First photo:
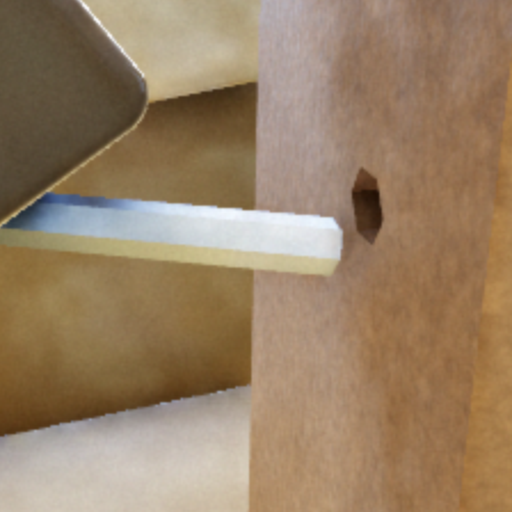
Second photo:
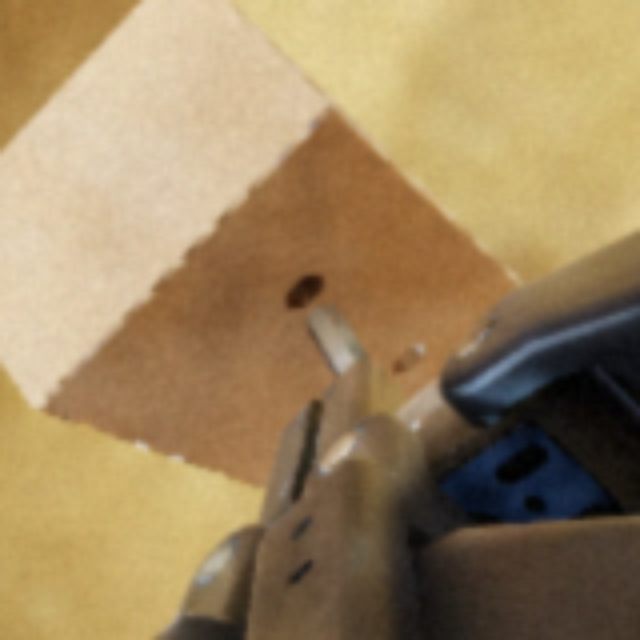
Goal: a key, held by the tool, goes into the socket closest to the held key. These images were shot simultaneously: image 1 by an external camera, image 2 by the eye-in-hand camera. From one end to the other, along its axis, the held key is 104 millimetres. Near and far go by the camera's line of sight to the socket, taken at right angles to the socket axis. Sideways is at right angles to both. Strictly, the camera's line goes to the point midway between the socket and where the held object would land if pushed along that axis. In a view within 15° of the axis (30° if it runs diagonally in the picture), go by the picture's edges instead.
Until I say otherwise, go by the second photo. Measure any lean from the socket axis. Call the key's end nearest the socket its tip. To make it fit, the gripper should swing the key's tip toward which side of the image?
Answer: Left
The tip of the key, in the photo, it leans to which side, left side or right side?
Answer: right
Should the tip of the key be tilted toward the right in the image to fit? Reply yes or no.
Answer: no
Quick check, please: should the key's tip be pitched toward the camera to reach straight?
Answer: Yes
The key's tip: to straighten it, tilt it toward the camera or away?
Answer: Toward, by 8°.
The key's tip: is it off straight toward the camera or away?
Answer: Away, by 8°.
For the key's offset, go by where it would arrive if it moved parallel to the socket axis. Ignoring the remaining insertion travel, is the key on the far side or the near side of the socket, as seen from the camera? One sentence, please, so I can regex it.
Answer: It is on the far side.
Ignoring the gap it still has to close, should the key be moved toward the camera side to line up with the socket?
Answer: Yes
